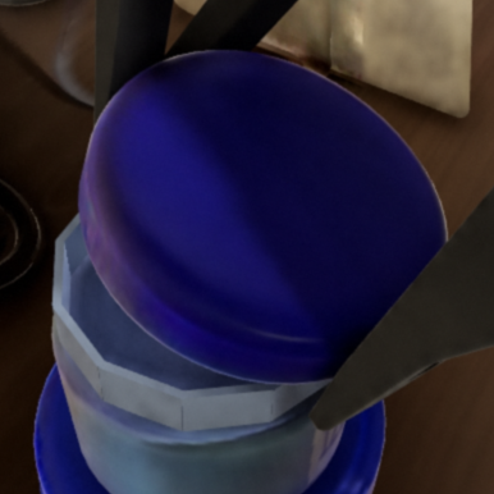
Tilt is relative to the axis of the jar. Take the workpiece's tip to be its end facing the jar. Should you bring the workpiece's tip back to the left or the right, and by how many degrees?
The right, 14°
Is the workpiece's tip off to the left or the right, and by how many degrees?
The left, 14°
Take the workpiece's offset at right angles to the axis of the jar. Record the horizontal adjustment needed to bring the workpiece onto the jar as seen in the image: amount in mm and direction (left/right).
8 mm left
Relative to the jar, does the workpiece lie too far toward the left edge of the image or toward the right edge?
It lies too far toward the right edge.
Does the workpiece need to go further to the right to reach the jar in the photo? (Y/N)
N
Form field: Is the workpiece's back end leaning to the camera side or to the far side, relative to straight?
The back end leans 4° to the camera side.
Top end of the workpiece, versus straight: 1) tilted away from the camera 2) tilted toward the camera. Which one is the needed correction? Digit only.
1
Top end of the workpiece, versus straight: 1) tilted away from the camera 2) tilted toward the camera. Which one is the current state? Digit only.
2
